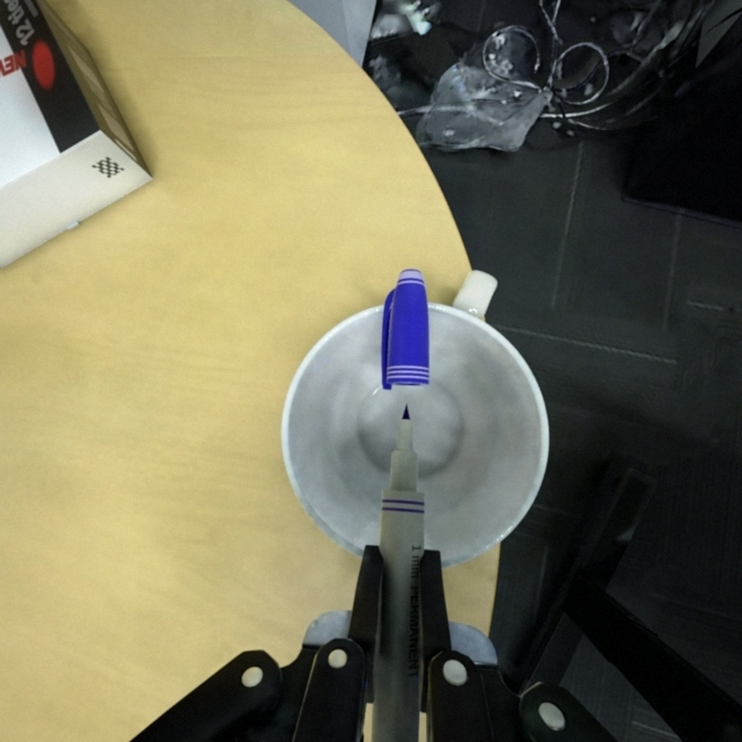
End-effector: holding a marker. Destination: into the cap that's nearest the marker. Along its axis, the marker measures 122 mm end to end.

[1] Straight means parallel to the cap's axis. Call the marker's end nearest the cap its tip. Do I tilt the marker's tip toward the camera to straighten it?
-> Yes.

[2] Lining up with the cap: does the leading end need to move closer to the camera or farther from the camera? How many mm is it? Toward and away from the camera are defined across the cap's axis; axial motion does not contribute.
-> Unclear from this view: somewhere between 8 mm closer and 12 mm farther. A closer look or another angle would help.

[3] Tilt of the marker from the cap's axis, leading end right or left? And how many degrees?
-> right, 0.5°

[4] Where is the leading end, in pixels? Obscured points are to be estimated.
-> (406, 402)

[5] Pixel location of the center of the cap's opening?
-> (407, 384)

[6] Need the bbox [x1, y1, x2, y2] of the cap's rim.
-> [394, 383, 420, 385]

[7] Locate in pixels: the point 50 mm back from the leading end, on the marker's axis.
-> (402, 536)

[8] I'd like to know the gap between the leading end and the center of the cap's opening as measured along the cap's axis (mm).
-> 8 mm

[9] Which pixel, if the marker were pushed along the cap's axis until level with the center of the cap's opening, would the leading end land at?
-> (407, 382)

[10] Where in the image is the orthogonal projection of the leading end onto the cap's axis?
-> (407, 402)

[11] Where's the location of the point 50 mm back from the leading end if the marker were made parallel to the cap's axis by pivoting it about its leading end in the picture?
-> (403, 530)

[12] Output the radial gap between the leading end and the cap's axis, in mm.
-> 6 mm
